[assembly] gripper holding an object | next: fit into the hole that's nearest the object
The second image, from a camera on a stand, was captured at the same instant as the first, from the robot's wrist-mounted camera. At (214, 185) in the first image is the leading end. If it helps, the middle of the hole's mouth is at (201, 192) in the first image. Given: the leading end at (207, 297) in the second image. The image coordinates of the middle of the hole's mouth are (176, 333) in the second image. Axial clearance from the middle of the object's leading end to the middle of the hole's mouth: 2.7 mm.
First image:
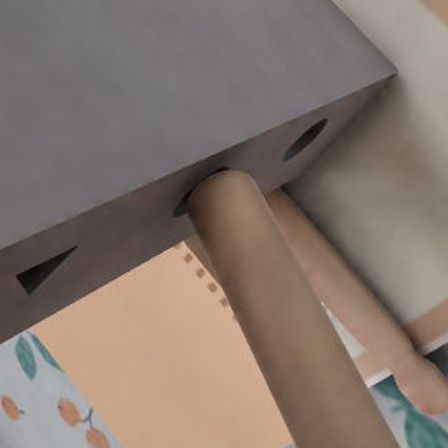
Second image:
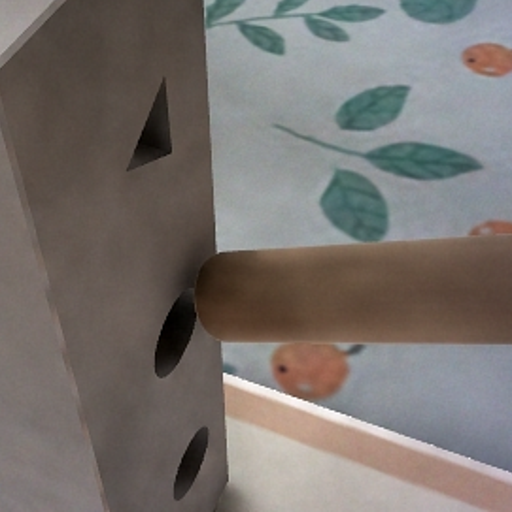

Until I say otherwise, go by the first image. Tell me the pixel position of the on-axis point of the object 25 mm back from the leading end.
(259, 275)
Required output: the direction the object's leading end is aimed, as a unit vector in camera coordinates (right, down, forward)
[-0.35, -0.81, 0.47]
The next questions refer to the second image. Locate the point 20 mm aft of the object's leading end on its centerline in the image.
(304, 294)
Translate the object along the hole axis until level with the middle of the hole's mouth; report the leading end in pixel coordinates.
(193, 292)
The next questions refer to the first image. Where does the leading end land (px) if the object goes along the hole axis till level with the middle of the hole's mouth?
(207, 177)
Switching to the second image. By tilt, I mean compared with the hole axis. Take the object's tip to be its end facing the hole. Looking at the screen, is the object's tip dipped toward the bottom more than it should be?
Yes
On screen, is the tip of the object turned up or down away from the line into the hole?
down
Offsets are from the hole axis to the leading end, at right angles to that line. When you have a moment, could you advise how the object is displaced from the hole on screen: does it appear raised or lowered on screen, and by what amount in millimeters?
Raised, 8 mm
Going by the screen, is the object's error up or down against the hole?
The error is up on the screen.
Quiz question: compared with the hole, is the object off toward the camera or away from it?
Away from it
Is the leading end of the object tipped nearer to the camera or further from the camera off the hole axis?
Further
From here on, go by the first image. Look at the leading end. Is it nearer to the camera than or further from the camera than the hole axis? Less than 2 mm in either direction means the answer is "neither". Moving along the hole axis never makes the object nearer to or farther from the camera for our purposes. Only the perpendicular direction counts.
Nearer
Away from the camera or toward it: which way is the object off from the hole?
toward
